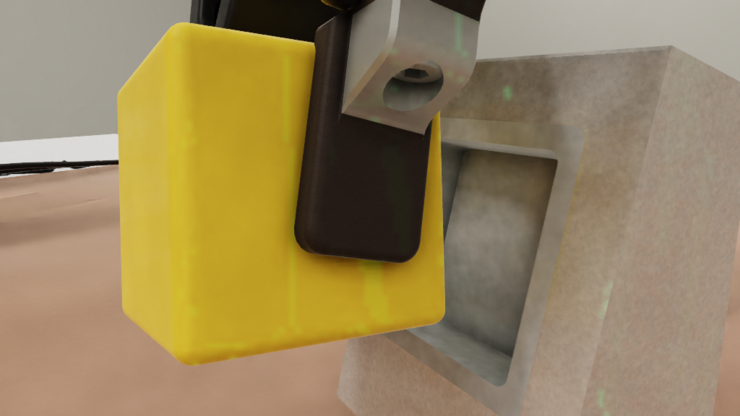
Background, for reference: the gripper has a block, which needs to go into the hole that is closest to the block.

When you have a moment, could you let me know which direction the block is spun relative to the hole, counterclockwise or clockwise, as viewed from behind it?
Counterclockwise
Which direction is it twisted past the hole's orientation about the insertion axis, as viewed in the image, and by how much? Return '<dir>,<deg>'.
counterclockwise,11
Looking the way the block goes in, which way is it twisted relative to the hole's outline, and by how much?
Counterclockwise, 11°
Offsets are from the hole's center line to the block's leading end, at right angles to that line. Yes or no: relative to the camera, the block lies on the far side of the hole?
Yes
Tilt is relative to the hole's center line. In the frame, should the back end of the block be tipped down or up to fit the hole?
up
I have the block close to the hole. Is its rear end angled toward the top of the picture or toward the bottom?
Bottom
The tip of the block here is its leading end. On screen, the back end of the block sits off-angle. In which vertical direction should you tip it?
Up
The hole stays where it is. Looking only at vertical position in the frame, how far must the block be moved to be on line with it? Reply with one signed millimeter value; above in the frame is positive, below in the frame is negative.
-8.7 mm
